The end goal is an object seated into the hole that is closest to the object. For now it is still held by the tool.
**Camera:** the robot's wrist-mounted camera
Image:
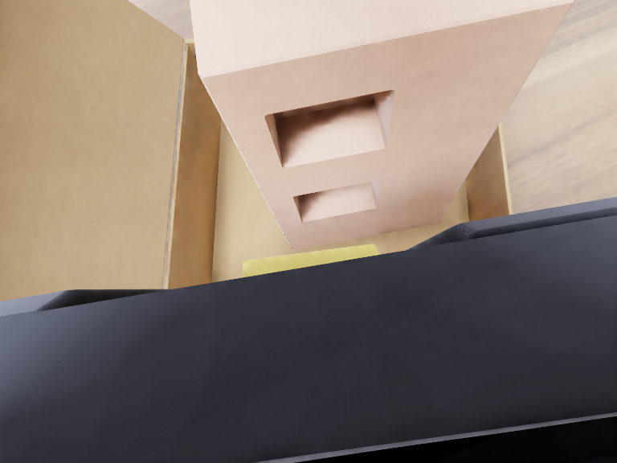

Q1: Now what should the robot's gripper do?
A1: Tilt the object's back end 5.2° away from the camera, pivoting on its leading end. Roll it 6.7° counterclockwise, as seen from its back end. Shift the object 13 mm right and 6 mm away from the camera. Then guide it straight in.
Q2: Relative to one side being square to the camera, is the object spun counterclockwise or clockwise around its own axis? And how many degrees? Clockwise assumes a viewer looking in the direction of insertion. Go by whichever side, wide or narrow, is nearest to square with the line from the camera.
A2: Clockwise, 3.1°
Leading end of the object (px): (308, 270)
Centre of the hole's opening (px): (331, 133)
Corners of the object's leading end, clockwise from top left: (241, 259), (376, 241), (360, 279), (254, 293)
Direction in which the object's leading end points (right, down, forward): [-0.14, -0.92, 0.37]
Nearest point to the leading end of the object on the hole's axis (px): (359, 266)
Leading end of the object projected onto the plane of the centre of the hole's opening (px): (284, 132)
